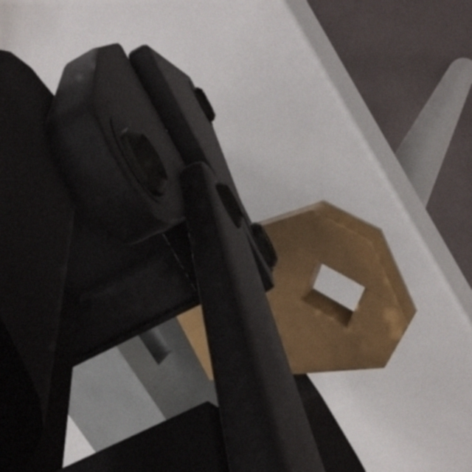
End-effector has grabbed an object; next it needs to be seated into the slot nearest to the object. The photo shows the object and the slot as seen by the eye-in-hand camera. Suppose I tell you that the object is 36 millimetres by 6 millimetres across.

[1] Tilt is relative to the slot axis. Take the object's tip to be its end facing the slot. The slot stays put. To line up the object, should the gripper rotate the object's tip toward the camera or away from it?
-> Rotate the tip 5.8° toward the camera.
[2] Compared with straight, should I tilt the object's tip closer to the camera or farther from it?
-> Closer to the camera.
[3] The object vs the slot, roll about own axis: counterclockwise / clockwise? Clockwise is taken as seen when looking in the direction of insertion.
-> clockwise
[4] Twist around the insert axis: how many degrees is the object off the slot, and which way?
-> 3.4°, clockwise
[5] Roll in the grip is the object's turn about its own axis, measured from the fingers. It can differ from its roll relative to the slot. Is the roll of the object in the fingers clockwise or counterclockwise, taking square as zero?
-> clockwise
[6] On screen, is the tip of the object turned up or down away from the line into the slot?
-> up
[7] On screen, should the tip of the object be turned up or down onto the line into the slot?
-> down
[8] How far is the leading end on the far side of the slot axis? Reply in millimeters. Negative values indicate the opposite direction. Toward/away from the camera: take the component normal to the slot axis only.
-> -2.1
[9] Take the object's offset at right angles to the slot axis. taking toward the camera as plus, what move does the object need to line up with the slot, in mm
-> -2.1 mm
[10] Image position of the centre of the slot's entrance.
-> (131, 307)
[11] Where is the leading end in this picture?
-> (186, 317)
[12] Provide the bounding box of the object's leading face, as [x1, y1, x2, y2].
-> [147, 252, 222, 380]
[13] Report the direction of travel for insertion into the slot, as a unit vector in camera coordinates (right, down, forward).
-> [-0.74, 0.34, 0.58]
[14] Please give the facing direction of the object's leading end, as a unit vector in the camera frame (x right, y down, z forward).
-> [-0.71, 0.23, 0.66]
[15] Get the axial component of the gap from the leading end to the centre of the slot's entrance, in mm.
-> 21.3
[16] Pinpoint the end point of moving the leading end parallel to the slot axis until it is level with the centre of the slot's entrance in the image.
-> (135, 335)
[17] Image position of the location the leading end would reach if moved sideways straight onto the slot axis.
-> (180, 286)
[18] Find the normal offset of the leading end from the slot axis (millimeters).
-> 8.4
